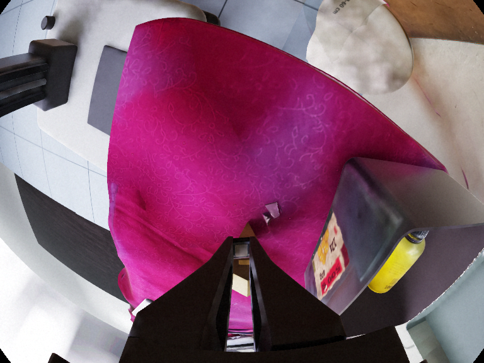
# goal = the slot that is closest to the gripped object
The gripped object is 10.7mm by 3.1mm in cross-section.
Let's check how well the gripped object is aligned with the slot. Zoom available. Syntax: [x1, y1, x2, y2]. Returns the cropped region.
[190, 190, 290, 290]
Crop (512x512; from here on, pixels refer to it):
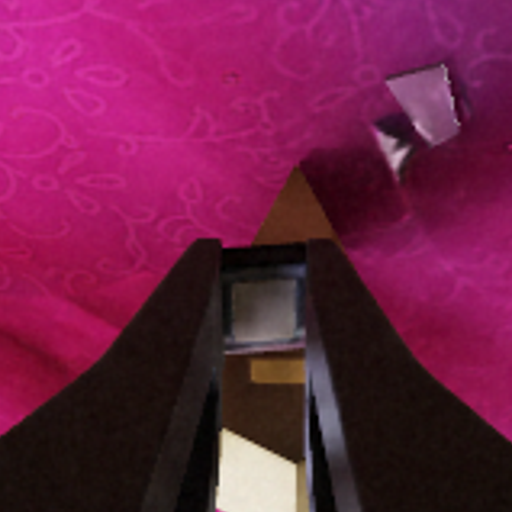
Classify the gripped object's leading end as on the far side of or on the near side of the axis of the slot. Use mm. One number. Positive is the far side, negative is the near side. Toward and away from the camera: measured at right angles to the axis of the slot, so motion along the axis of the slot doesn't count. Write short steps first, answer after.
Leading end at (263, 343), slot at (296, 371)
Gap along the axis ≈ 8.9 mm
Pushed straight in, it lands at (264, 385)
Its miss has a component of 13.8 px to the near side
Scale that way ≈ 6.28 px/mm
Offset = 13.8 / 6.28 = 2.2 mm
Answer: -2.2
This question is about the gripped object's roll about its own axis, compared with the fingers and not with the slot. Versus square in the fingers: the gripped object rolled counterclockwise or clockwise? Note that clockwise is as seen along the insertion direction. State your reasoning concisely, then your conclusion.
Across its leading end, its midline runs from (218, 346) to (308, 339)
Square in the fingers, that would run from (218, 342) to (308, 343)
So it's rolled about 7° counterclockwise
Answer: Counterclockwise
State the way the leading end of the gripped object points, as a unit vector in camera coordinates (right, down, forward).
[0.01, 0.86, 0.50]
